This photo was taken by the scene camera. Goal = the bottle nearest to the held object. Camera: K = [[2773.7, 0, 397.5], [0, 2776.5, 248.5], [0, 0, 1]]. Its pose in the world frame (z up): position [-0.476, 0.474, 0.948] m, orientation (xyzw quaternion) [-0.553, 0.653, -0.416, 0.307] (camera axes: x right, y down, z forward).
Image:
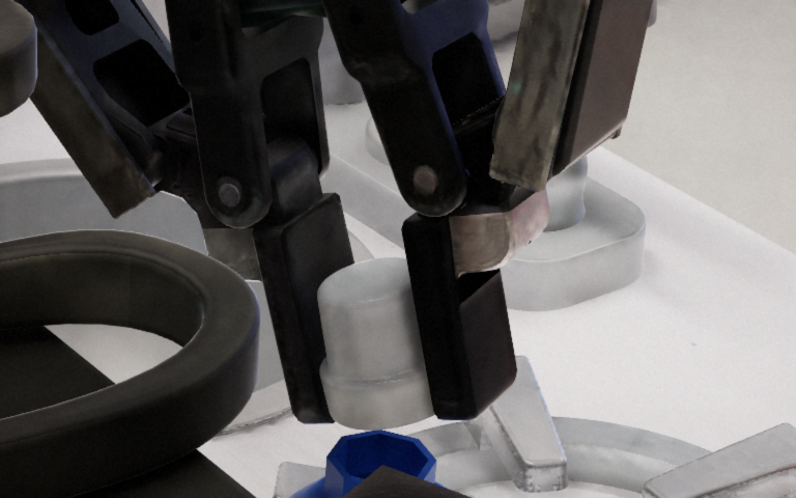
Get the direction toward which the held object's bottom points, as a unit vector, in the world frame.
[-0.14, -0.24, -0.96]

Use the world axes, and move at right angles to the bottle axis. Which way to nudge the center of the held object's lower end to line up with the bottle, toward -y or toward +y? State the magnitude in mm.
2.1 mm +y

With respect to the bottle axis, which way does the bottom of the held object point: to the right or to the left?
Right

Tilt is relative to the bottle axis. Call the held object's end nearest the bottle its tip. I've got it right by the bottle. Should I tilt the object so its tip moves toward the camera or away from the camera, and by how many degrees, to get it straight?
Tip away from the camera, 5°

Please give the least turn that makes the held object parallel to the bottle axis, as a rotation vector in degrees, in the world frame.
[14, -8, 0]

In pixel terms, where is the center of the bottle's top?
[381, 457]

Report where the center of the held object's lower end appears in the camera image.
[397, 398]

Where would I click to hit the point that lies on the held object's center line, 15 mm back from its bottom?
[380, 322]

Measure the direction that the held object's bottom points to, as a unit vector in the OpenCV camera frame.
[0.21, 0.90, 0.37]

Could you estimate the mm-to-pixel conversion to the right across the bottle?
5.5

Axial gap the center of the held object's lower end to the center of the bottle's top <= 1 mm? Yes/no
No

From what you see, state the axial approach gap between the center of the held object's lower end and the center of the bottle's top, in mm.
12.9

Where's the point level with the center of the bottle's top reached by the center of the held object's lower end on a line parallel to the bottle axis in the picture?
[393, 459]

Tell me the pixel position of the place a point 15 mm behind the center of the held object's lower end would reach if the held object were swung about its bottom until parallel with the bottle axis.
[403, 324]

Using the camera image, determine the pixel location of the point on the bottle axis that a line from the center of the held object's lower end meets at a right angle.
[385, 396]

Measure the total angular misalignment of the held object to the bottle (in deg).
16
